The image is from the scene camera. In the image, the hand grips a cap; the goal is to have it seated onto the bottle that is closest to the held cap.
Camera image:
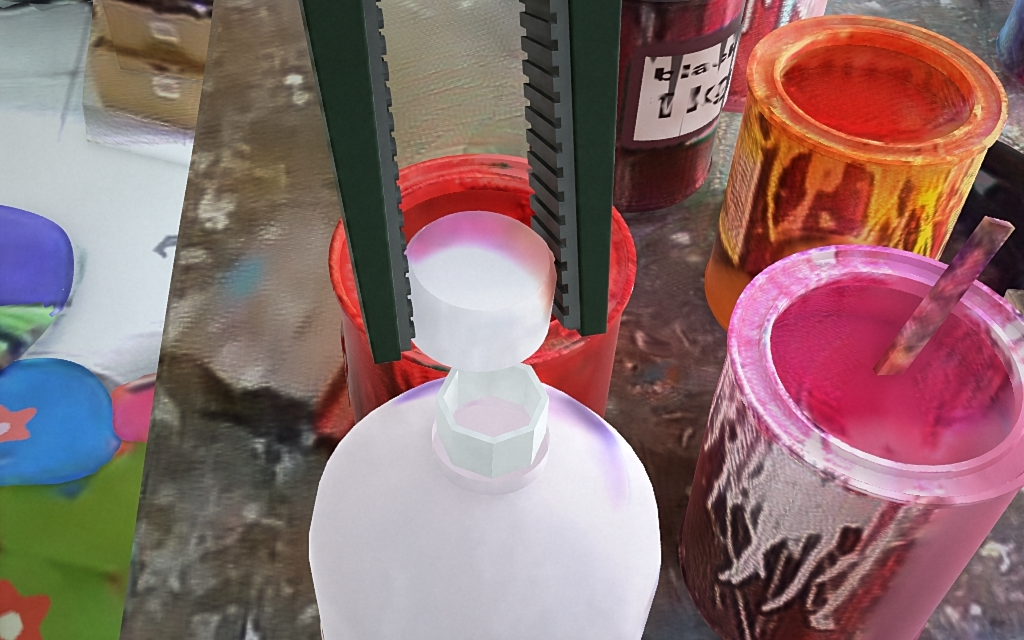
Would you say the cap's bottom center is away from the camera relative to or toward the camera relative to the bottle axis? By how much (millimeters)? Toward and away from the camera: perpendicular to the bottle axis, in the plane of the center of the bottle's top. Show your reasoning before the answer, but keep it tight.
Bottom at (476, 314), bottle at (492, 397)
Gap along the axis ≈ 19.3 mm
Pushed straight on, it lands at (475, 378)
Its miss has a component of 18.4 px away from the camera
Scale that way ≈ 3.92 px/mm
Offset = 18.4 / 3.92 = 4.7 mm
So: away, 4.7 mm

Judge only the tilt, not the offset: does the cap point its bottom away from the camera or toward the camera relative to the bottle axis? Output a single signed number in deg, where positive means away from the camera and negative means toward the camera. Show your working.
If it were straight, the cap would be seen about 42° from end-on
It's seen about 38° from end-on
Its back end leans 42 - 38 = 4° toward the camera, so its bottom points away from the camera
So: +4

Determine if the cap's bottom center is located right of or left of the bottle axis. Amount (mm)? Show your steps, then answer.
Bottom at (476, 314), bottle at (492, 397)
Gap along the axis ≈ 19.3 mm
Pushed straight on, it lands at (475, 378)
Its miss has a component of 17.4 px left
Scale that way ≈ 4.97 px/mm
Offset = 17.4 / 4.97 = 3.5 mm
So: left, 3.5 mm

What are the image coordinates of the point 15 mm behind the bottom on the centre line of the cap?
(479, 262)

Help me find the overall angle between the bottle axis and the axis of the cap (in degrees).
4°
